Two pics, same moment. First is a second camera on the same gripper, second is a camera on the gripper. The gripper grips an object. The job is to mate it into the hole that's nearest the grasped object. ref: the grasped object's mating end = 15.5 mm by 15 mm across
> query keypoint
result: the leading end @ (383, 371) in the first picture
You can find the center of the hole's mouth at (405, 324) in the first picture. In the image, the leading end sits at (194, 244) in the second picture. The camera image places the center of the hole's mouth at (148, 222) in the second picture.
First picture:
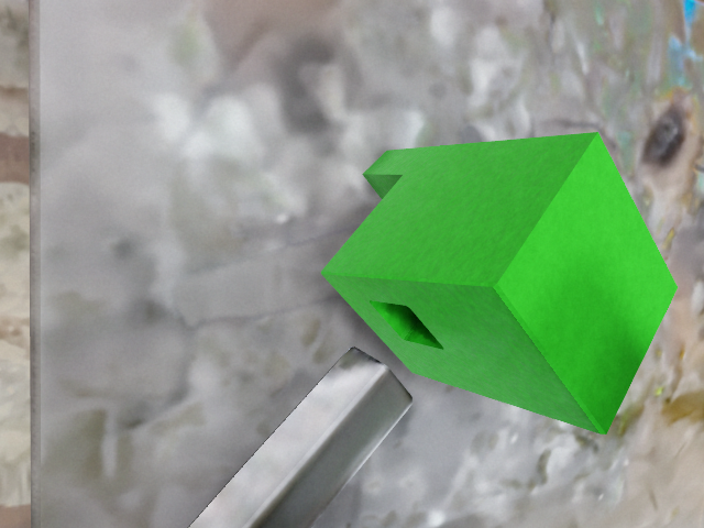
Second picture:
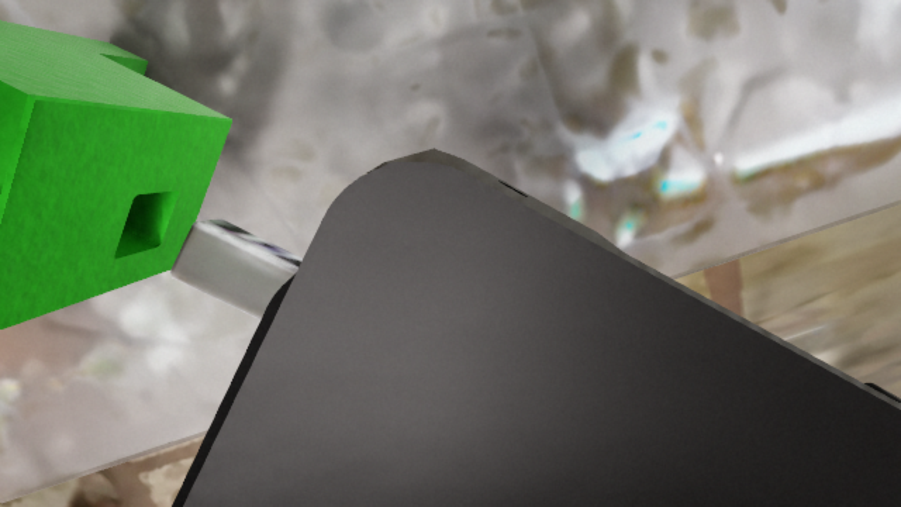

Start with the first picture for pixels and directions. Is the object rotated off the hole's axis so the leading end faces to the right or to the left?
Right
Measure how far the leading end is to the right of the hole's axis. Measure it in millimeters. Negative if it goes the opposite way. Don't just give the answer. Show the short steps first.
Leading end at (383, 371), hole at (405, 324)
Gap along the axis ≈ 13.7 mm
Pushed straight in, it lands at (414, 328)
Its miss has a component of 9.8 px to the right
Scale that way ≈ 3.95 px/mm
Offset = 9.8 / 3.95 = 2.5 mm
Answer: +2.5
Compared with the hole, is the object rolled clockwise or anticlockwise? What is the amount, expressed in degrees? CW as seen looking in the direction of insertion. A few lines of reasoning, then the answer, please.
Across its leading end, its midline runs from (368, 353) to (397, 389)
Matched to the hole, that would run from (366, 352) to (400, 390)
So it's rolled about 8° clockwise
Answer: Clockwise, 8 degrees
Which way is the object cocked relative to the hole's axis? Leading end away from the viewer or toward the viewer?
Toward
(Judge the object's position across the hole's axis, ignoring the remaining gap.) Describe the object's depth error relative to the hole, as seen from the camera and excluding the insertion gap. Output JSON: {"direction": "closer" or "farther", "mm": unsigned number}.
{"direction": "closer", "mm": 1.4}
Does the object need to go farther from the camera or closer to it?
Farther from the camera, by 1.4 mm.
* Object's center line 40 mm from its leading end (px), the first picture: (266, 506)
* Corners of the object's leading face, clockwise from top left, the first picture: (351, 343), (387, 364), (417, 401), (380, 377)
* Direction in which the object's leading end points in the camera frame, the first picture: [0.67, -0.69, 0.27]
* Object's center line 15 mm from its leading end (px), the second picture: (251, 272)
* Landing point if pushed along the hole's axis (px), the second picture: (143, 219)
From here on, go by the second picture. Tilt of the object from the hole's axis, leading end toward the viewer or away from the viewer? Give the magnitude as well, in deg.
Toward, 7 degrees
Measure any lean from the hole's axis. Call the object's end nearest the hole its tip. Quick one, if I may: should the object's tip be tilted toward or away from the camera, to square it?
Away
